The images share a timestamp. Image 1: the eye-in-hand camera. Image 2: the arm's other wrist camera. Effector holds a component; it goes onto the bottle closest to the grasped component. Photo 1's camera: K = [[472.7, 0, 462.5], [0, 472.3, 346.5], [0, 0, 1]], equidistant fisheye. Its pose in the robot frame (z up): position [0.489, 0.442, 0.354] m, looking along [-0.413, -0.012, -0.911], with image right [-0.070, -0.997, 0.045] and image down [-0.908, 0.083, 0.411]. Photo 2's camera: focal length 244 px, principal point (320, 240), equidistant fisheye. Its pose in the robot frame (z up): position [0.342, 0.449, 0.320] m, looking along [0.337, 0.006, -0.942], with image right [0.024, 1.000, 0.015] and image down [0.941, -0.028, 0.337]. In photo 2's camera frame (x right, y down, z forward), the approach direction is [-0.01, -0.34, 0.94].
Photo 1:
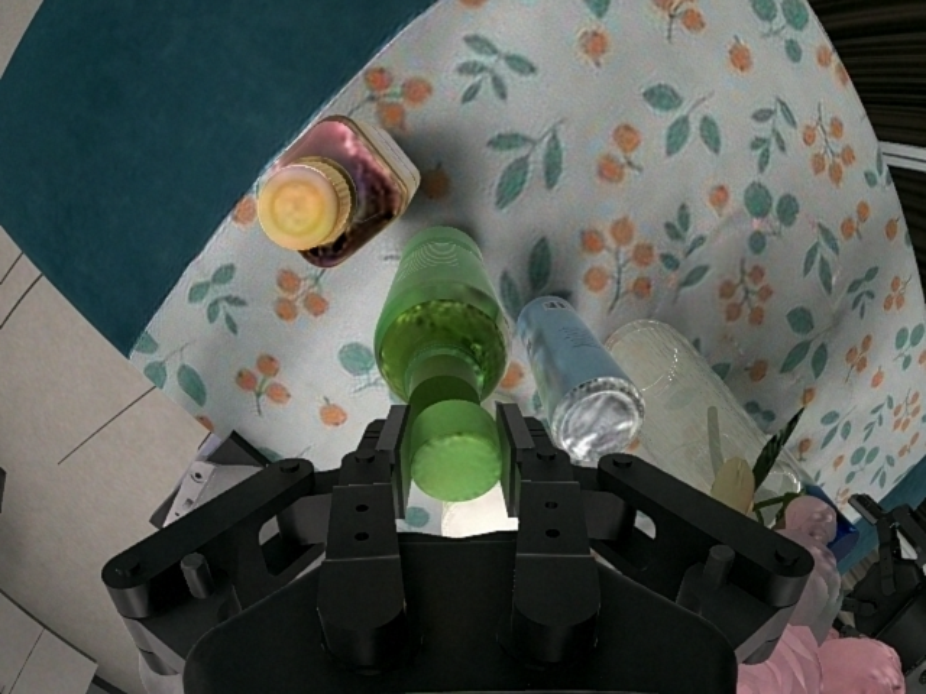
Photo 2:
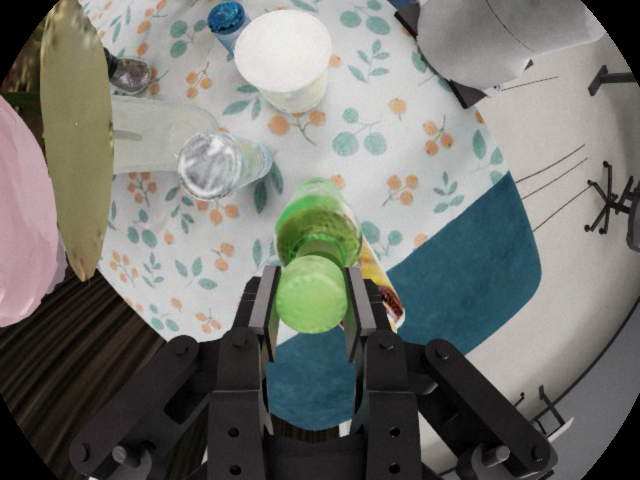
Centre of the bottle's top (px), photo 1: (444, 407)
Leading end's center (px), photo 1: (454, 436)
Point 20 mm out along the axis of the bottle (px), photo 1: (445, 439)
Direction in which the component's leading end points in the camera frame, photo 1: [-0.06, -0.42, 0.91]
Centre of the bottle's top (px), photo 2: (318, 274)
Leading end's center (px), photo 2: (312, 284)
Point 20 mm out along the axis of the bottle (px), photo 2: (319, 295)
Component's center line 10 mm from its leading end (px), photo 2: (311, 296)
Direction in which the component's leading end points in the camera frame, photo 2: [0.00, -0.33, 0.95]
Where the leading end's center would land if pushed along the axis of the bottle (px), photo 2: (312, 270)
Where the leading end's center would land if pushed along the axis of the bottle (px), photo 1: (453, 412)

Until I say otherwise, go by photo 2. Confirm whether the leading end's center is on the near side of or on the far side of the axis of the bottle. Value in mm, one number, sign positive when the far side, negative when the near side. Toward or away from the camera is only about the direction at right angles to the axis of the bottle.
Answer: -2.6

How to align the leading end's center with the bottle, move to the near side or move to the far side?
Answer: Far side
